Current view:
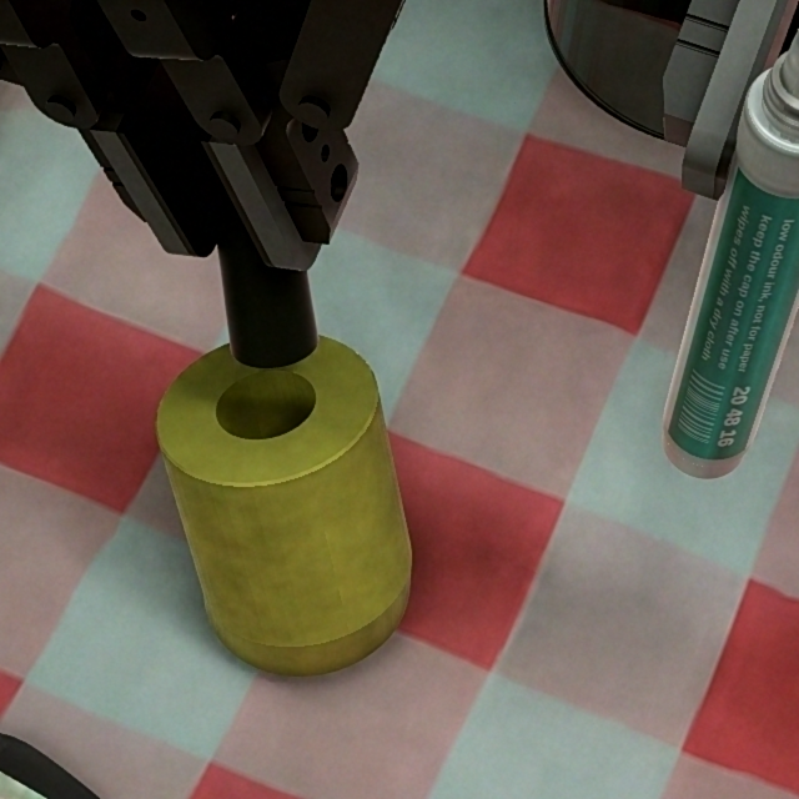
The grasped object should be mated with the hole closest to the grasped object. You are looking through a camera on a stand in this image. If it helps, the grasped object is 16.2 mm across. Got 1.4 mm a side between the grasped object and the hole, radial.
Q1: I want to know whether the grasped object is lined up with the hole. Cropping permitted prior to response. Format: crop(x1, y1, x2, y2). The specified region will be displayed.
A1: crop(140, 170, 430, 460)
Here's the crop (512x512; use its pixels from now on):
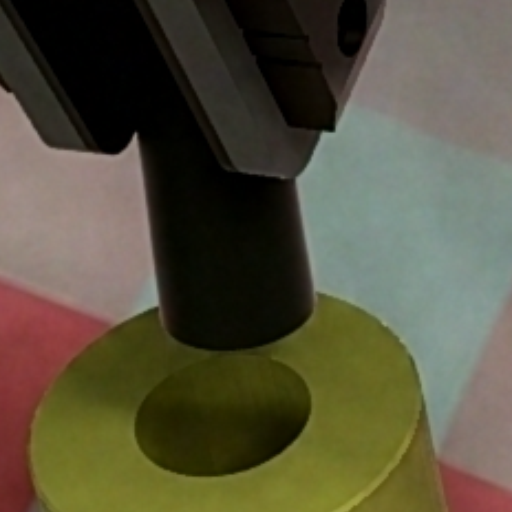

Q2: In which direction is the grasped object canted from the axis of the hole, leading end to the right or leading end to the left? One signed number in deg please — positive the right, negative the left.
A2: -5

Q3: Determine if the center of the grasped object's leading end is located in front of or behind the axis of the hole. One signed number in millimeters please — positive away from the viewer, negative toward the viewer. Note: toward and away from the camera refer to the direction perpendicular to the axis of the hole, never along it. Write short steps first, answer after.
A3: Leading end at (239, 312), hole at (222, 414)
Gap along the axis ≈ 12.8 mm
Pushed straight in, it lands at (261, 403)
Its miss has a component of 1.9 px away from the viewer
Scale that way ≈ 6.21 px/mm
Offset = 1.9 / 6.21 = 0.3 mm
=> 0.3

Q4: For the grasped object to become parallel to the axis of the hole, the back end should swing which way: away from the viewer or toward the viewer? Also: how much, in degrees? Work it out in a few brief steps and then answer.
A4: Leading end at (239, 312)
10 mm back along its center line: (226, 228)
If it were straight, that would be at (221, 238)
The difference has a component of 10.3 px away from the viewer
At about 6.11 px/mm, that's 10.3 / 6.11 = 1.7 mm
Its back end leans asin(1.7 / 10) = 10° that way, so its leading end points toward the viewer
=> toward, 10°
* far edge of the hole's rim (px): (209, 358)
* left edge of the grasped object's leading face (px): (161, 326)
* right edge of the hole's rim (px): (310, 393)
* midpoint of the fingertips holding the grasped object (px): (189, 47)
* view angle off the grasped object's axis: 60°
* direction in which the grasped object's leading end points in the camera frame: [0.10, 0.85, 0.52]
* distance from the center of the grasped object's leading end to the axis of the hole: 4.2 mm
